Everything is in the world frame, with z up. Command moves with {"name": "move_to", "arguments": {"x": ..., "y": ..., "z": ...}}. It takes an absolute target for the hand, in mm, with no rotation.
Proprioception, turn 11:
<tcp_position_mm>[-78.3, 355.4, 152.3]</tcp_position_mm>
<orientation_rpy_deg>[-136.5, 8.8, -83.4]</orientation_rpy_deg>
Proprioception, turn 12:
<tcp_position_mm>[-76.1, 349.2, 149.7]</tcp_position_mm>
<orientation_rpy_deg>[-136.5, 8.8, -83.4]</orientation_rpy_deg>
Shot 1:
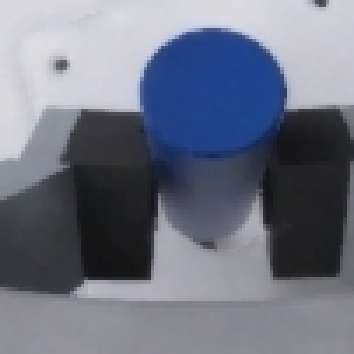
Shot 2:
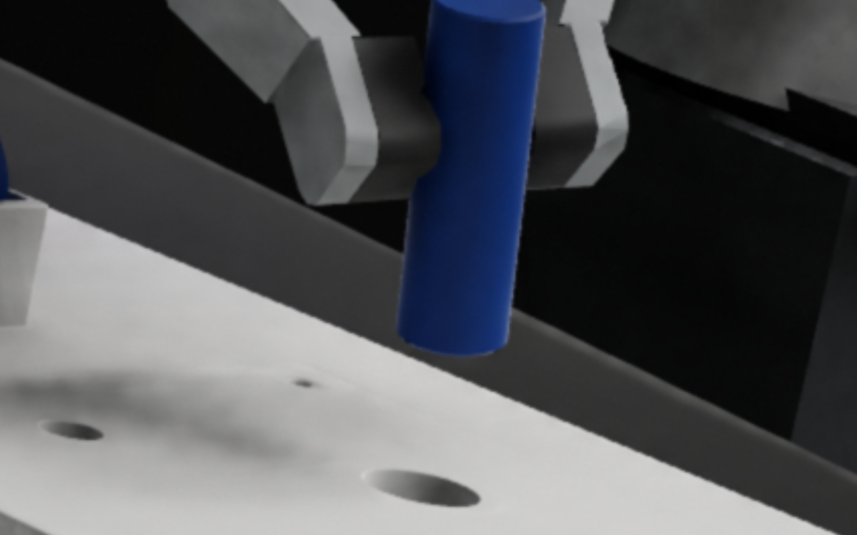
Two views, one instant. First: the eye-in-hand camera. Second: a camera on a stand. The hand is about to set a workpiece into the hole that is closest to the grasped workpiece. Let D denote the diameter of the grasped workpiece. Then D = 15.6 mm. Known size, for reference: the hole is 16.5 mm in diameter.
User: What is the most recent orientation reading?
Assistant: [-136.5, 8.8, -83.4]
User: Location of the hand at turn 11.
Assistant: [-78.3, 355.4, 152.3]
